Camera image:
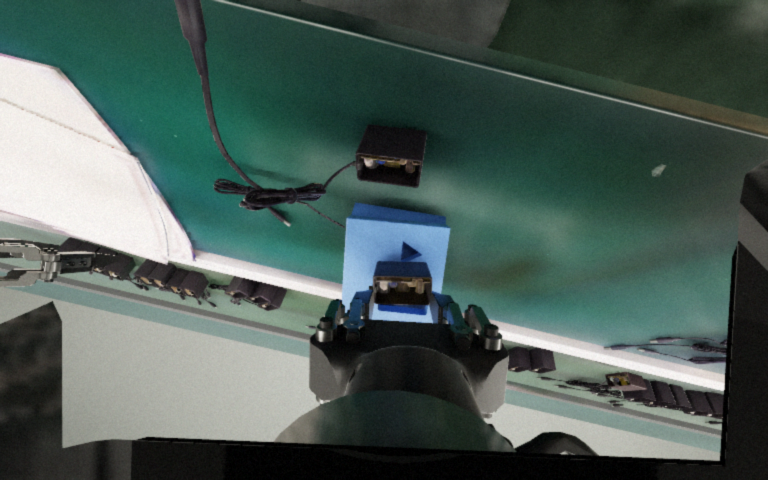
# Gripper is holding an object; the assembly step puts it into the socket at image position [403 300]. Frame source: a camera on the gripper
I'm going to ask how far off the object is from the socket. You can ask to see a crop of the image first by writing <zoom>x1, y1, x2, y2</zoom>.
<zoom>340, 200, 470, 330</zoom>
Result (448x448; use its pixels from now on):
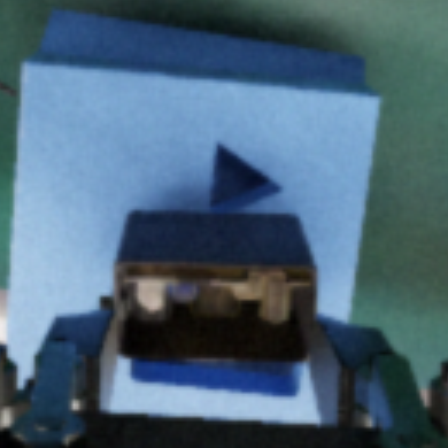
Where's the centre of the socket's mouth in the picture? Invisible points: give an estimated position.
[218, 346]
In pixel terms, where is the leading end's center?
[212, 254]
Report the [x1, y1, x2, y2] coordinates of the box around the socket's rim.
[128, 293, 310, 398]
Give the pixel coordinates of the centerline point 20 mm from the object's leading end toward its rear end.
[213, 281]
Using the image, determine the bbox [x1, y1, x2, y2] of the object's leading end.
[125, 208, 301, 299]
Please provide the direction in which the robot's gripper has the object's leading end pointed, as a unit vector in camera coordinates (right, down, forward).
[0.05, -0.23, 0.97]
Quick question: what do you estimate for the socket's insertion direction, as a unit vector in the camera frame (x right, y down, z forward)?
[0.05, -0.20, 0.98]
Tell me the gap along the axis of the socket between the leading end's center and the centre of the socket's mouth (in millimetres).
4
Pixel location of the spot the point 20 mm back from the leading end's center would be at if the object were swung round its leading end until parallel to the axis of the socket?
[213, 278]
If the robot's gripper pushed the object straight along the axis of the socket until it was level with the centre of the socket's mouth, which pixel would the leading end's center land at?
[211, 249]
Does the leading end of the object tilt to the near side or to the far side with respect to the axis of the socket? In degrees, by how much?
2 degrees to the near side
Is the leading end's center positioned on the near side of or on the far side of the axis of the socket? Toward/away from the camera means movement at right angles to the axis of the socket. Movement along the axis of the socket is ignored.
Near side
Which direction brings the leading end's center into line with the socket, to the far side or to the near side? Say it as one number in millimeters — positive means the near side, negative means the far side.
-30
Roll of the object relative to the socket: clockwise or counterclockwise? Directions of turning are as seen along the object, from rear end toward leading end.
Counterclockwise
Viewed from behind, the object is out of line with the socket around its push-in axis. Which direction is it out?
Counterclockwise
